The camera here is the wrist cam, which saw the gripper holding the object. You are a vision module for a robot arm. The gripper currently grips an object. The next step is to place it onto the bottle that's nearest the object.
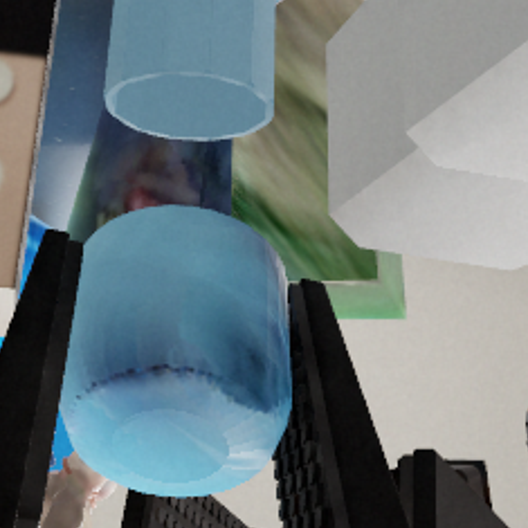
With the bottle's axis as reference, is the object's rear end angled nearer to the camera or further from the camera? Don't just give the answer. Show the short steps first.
If it were straight, the object would be seen about 76° from end-on
It's seen about 48° from end-on
Its rear end leans 76 - 48 = 28° nearer to the camera, so its leading end points further from the camera
Answer: Nearer
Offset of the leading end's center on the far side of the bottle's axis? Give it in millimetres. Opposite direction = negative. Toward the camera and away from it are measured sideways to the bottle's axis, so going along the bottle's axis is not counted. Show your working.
Leading end at [180, 283], bottle at [189, 109]
Gap along the axis ≈ 30.6 mm
Pushed straight on, it lands at [189, 126]
Its miss has a component of 17.5 px further from the camera
Scale that way ≈ 2.02 px/mm
Offset = 17.5 / 2.02 = 8.7 mm
Answer: 8.7
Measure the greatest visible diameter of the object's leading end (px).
211
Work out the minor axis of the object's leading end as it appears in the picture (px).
147
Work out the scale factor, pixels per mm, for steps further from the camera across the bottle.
2.1
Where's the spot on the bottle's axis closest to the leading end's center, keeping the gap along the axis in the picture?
[179, 270]
